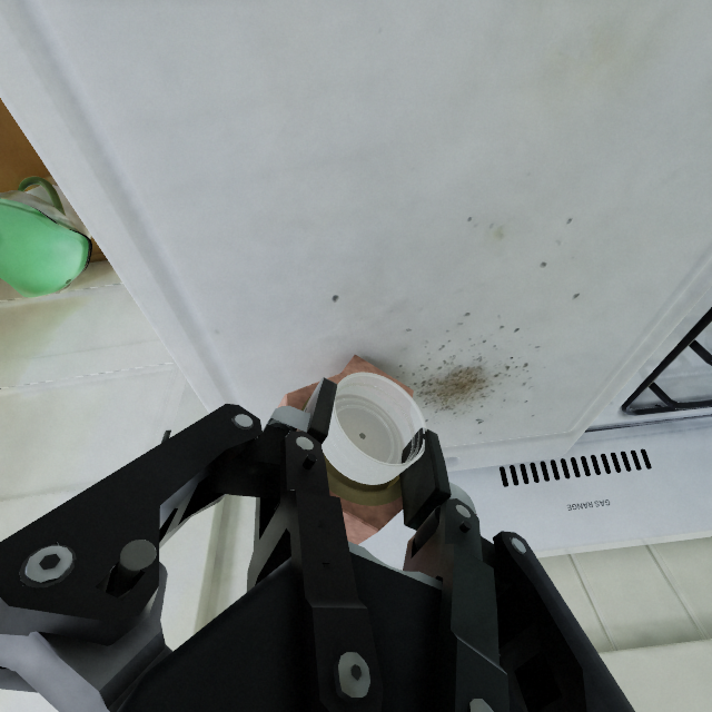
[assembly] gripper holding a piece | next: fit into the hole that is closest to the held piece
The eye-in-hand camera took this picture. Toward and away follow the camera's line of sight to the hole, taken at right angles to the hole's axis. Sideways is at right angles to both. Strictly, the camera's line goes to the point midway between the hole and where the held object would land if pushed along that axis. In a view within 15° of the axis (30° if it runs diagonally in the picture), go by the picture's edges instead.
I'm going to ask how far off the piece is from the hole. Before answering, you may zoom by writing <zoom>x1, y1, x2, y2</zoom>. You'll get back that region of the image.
<zoom>270, 370, 460, 560</zoom>
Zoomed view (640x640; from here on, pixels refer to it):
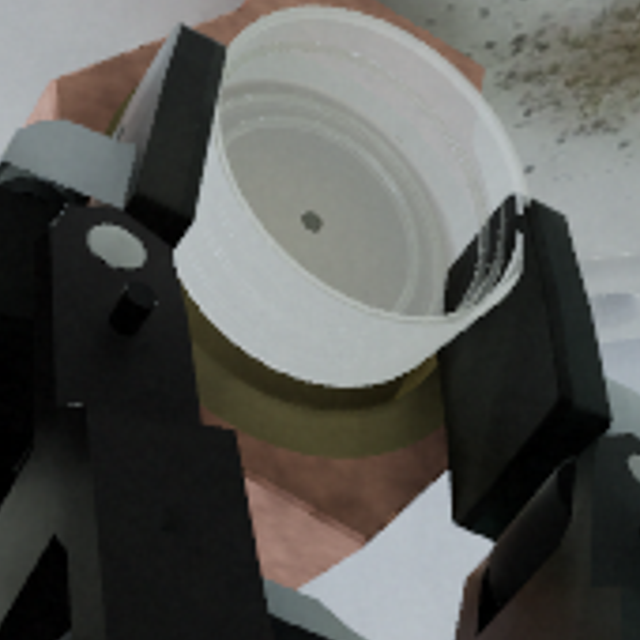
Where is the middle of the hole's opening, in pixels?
[304, 230]
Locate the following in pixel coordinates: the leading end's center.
[308, 224]
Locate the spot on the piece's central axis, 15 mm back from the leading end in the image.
[365, 165]
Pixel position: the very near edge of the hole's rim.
[196, 344]
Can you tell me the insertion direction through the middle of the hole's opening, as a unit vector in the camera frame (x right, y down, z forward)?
[-0.44, 0.63, 0.64]
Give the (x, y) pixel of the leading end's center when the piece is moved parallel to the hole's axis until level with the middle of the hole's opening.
[295, 239]
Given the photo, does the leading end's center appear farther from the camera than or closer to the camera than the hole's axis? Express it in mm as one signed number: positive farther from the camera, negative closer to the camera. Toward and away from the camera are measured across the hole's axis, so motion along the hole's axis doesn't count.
-2.3
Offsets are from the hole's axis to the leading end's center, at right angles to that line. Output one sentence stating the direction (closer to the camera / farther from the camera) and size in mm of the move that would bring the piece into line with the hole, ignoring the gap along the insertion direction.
Move it 2.3 mm farther from the camera.
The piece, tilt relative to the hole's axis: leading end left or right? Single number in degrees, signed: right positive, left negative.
0
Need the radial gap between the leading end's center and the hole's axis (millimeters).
2.3 mm
